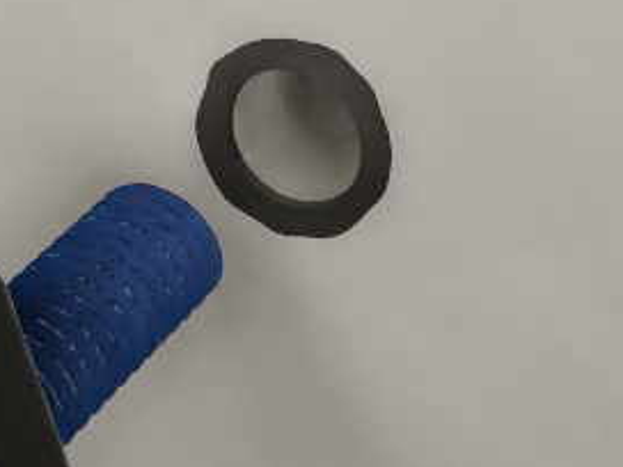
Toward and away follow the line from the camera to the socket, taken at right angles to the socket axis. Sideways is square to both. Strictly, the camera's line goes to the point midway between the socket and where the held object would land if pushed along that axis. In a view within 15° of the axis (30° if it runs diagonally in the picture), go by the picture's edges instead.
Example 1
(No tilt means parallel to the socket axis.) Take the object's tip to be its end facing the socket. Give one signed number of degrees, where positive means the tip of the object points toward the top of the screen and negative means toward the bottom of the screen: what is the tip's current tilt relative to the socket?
1.7
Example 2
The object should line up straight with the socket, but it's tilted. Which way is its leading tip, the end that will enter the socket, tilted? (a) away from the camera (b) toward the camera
b
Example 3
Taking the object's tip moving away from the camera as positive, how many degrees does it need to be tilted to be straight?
7.4°
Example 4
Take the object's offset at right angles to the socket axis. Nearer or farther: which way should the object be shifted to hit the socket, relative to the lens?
Nearer
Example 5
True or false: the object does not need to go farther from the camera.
True
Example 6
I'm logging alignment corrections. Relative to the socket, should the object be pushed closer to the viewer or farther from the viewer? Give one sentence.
It should be pushed closer to the viewer.
